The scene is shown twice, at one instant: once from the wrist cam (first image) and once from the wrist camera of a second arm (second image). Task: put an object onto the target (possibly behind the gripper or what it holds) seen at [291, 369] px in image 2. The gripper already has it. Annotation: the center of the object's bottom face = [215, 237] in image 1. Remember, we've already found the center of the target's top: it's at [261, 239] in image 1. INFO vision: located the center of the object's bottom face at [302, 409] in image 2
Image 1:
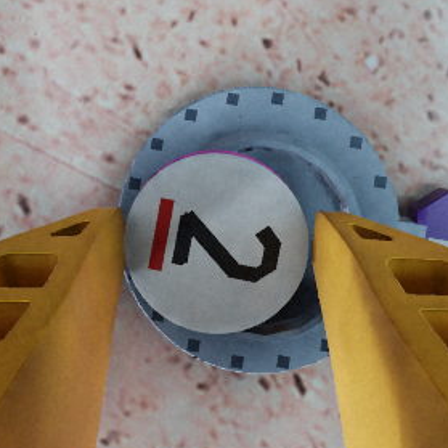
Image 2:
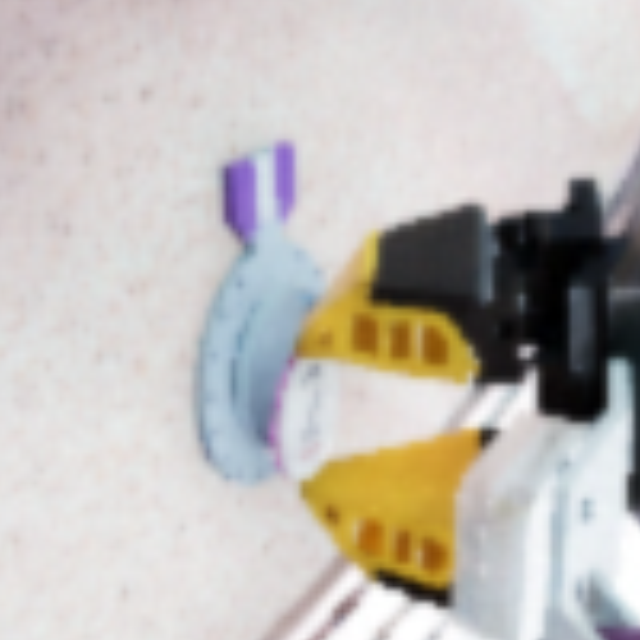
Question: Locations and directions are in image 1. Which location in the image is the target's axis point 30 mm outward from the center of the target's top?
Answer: [284, 307]
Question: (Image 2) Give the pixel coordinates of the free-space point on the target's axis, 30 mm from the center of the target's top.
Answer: [366, 387]
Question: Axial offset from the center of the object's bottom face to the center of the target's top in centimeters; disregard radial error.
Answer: 0.51 cm
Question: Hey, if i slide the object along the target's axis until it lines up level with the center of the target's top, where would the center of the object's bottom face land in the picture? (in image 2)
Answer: [290, 406]
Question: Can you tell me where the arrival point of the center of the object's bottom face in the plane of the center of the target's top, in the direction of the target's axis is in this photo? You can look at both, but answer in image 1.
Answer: [215, 229]
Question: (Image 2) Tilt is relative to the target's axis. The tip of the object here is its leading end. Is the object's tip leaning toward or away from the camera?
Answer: It's leaning toward the camera.
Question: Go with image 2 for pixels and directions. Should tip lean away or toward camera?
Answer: away
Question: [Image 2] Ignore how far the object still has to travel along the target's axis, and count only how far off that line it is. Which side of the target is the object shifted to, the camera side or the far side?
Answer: The far side, 4.0 mm.
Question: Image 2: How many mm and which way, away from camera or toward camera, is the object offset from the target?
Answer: 4.0 mm away from the camera.
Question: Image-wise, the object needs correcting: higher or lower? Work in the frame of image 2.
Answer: Higher
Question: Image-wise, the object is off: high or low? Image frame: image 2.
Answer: Low
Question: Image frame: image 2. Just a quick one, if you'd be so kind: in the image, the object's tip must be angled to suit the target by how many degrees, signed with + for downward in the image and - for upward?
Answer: -3°
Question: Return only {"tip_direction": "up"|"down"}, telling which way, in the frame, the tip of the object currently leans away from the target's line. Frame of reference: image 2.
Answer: {"tip_direction": "down"}
